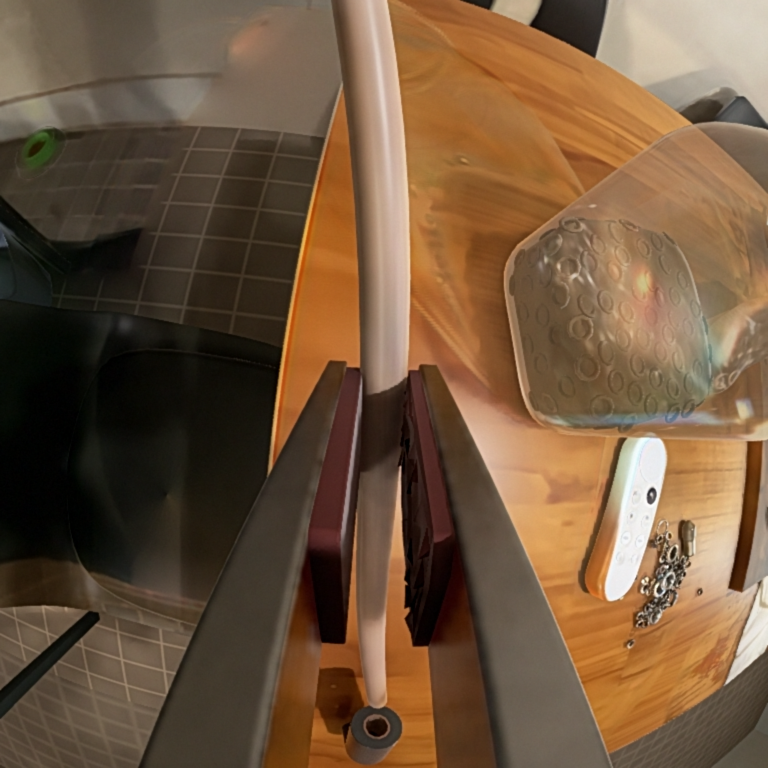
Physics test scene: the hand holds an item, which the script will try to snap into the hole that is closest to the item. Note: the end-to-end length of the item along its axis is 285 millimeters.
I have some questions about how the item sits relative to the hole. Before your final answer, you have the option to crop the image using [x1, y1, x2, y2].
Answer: [320, 660, 420, 760]
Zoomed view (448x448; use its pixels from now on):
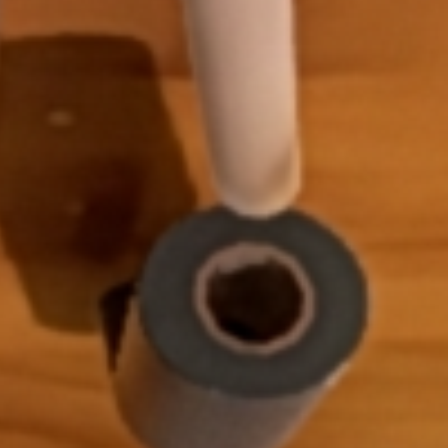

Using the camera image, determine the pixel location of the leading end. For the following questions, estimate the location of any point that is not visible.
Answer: [256, 178]

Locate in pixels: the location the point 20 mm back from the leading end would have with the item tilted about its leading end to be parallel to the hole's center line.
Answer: [280, 112]

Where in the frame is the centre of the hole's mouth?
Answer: [254, 297]

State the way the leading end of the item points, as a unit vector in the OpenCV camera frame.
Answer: [0.01, 0.90, 0.43]

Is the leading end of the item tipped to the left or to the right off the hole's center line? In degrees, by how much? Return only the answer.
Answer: 7° right

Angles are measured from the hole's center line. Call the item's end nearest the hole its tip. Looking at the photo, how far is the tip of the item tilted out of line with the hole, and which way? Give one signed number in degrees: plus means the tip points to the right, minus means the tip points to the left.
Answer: 7°

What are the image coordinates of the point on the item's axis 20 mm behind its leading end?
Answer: [250, 116]

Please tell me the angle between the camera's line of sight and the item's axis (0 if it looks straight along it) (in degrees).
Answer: 18

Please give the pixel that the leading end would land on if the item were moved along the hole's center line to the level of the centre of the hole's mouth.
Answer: [225, 258]

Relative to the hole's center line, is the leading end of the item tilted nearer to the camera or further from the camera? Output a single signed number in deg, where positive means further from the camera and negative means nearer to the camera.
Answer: 4

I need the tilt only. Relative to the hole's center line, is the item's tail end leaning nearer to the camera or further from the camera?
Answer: nearer

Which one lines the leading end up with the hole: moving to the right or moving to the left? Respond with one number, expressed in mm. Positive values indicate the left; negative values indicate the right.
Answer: -4.8

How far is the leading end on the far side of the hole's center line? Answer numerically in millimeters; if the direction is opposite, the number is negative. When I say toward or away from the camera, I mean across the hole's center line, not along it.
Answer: 3.7

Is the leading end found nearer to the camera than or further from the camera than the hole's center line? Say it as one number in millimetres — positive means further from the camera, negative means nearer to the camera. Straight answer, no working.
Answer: 3.7

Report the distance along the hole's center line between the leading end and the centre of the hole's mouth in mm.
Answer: 30.9 mm
